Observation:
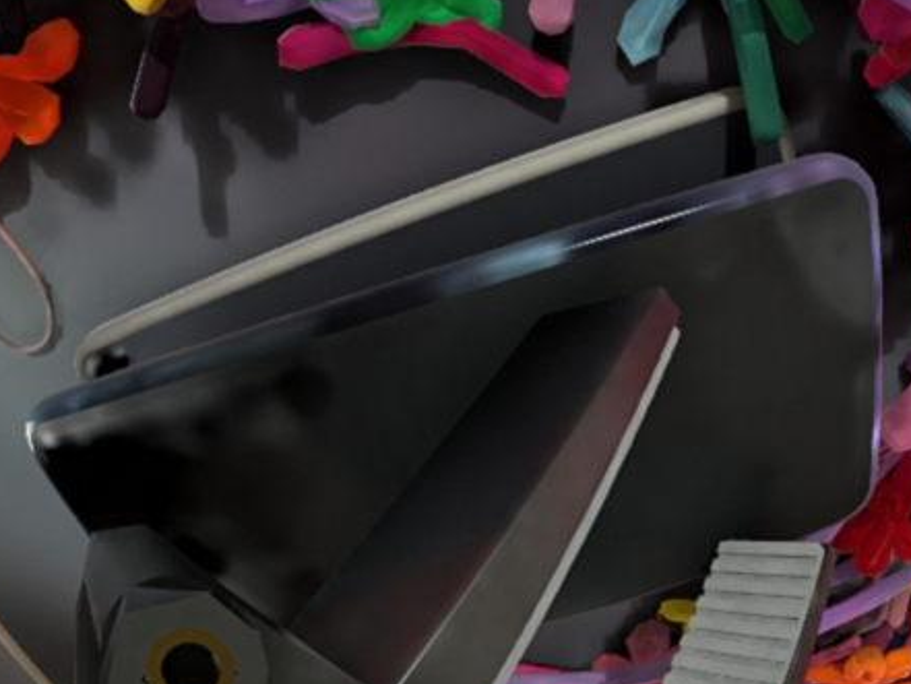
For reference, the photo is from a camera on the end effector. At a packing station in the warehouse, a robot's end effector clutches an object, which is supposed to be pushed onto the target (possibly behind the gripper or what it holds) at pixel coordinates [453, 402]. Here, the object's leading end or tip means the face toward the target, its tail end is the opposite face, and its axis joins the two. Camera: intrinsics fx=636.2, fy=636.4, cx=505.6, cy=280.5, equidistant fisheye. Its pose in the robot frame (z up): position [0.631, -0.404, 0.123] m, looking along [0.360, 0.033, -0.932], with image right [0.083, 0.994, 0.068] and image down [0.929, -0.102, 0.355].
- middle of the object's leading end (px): (460, 474)
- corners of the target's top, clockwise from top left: (57, 351), (781, 79), (833, 419), (235, 602)
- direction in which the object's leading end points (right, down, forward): [-0.07, -0.36, 0.93]
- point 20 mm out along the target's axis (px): (452, 460)
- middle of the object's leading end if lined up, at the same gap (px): (452, 448)
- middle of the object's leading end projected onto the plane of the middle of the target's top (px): (459, 426)
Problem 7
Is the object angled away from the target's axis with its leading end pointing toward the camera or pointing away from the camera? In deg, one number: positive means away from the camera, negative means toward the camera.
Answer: 0
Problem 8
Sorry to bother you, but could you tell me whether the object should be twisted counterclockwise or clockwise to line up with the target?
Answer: Counterclockwise
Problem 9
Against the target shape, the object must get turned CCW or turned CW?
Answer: CCW
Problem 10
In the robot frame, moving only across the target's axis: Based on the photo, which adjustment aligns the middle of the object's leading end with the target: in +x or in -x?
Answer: -x
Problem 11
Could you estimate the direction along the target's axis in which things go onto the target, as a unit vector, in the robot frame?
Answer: [0.00, 0.00, -1.00]
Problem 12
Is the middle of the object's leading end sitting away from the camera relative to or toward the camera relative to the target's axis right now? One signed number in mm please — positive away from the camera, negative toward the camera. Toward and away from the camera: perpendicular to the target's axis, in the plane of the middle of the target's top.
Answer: 6.0
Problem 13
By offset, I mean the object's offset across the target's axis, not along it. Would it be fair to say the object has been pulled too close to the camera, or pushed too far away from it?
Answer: pushed
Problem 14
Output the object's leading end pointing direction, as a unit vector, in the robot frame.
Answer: [0.00, 0.00, -1.00]
